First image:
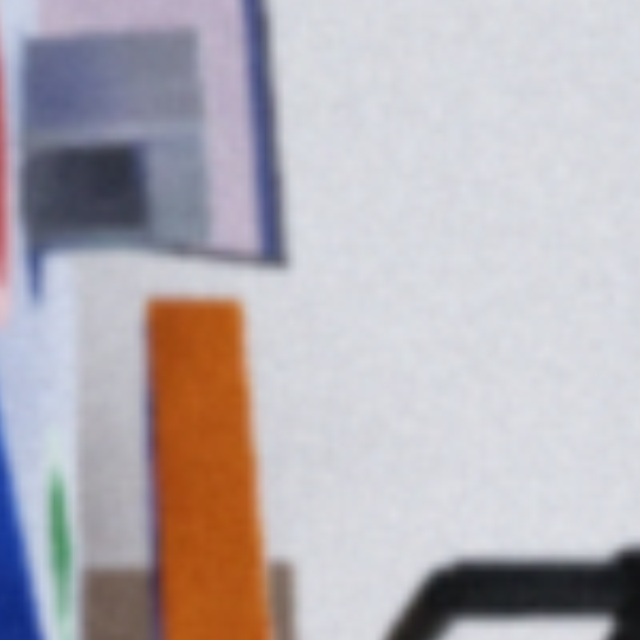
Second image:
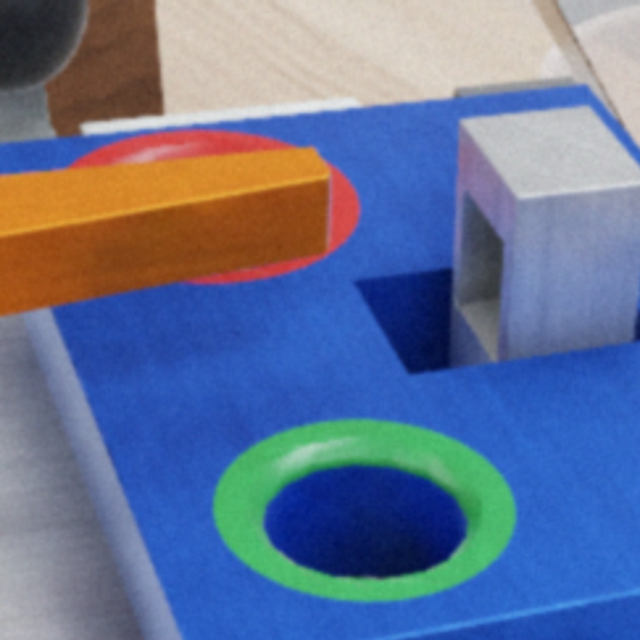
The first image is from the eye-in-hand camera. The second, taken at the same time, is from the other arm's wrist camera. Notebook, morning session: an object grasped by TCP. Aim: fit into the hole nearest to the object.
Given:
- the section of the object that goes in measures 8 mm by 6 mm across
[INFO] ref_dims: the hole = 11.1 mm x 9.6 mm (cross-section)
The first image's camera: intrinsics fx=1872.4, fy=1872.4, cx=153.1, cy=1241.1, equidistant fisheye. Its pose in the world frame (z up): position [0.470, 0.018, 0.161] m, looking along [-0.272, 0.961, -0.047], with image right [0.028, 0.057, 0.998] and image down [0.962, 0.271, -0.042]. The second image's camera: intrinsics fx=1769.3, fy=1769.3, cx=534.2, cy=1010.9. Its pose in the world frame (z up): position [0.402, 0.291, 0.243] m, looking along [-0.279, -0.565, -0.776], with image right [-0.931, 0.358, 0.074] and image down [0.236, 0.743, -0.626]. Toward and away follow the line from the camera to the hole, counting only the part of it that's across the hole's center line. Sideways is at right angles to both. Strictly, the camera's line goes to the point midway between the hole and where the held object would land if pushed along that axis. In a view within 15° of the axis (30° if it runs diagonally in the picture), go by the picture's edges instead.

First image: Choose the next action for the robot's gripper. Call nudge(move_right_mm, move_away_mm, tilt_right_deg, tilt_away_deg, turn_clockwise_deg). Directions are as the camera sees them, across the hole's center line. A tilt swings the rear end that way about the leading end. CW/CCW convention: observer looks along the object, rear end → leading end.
nudge(-9.8, 0.2, 0, -7, -6)

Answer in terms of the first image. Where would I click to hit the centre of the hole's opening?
(74, 191)

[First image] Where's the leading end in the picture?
(192, 312)

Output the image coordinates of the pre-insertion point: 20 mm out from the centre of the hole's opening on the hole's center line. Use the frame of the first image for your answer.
(75, 347)

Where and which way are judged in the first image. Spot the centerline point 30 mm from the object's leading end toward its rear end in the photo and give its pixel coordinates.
(207, 617)

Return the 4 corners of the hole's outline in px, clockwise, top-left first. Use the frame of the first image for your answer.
(3, 156), (135, 147), (142, 225), (16, 234)

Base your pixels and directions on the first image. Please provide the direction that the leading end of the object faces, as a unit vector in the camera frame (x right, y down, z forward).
[-0.03, -0.99, 0.16]

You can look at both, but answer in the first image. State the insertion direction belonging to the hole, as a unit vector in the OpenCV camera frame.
[-0.03, -0.96, 0.27]

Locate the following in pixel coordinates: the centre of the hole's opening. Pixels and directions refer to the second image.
(482, 276)

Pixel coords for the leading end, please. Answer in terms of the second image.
(323, 199)

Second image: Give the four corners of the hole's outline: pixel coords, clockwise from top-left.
(468, 197), (503, 247), (496, 355), (463, 304)

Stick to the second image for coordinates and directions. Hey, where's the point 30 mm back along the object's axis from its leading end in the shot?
(7, 257)

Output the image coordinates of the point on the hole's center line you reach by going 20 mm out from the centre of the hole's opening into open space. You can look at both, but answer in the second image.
(289, 302)

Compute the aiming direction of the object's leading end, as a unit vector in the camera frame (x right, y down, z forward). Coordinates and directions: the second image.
[0.88, -0.32, 0.34]

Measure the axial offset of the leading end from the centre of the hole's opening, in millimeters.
16.4 mm

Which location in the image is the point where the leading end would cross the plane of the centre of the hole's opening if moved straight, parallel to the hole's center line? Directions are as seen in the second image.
(488, 180)

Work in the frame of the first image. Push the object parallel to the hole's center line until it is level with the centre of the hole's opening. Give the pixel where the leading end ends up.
(185, 186)

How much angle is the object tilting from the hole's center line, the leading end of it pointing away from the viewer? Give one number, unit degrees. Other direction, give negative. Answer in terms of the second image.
6
